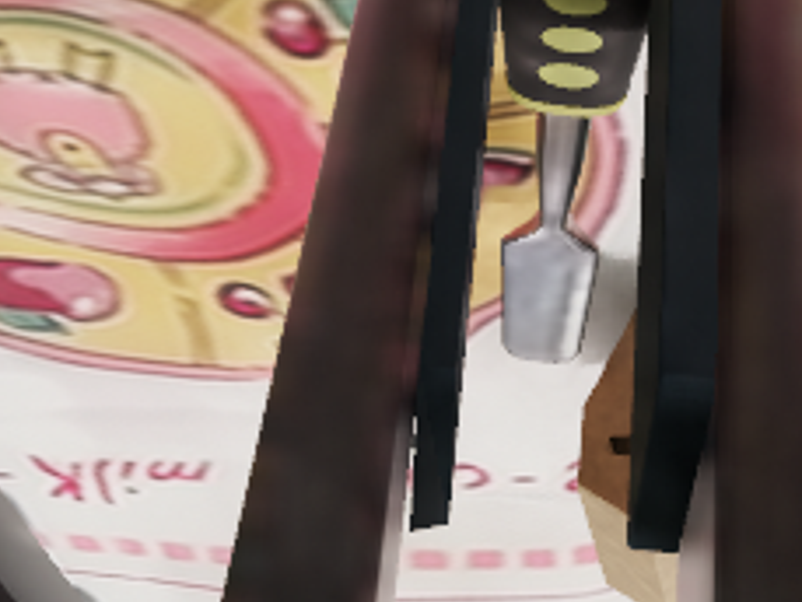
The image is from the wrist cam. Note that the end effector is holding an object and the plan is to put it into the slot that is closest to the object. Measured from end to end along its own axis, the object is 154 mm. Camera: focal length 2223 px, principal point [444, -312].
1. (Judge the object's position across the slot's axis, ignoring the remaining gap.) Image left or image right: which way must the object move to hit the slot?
Image right

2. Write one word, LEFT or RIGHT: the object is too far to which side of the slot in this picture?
LEFT

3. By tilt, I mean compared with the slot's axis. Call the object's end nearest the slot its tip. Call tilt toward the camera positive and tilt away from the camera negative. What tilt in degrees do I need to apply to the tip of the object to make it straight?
+3°

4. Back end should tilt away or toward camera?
away

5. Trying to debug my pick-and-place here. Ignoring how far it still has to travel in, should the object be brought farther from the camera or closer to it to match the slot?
Closer

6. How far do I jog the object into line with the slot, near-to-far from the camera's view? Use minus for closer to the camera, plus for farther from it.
-5.1 mm

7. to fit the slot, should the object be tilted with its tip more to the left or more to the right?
right

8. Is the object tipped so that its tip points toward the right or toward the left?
Its tip points toward the left.
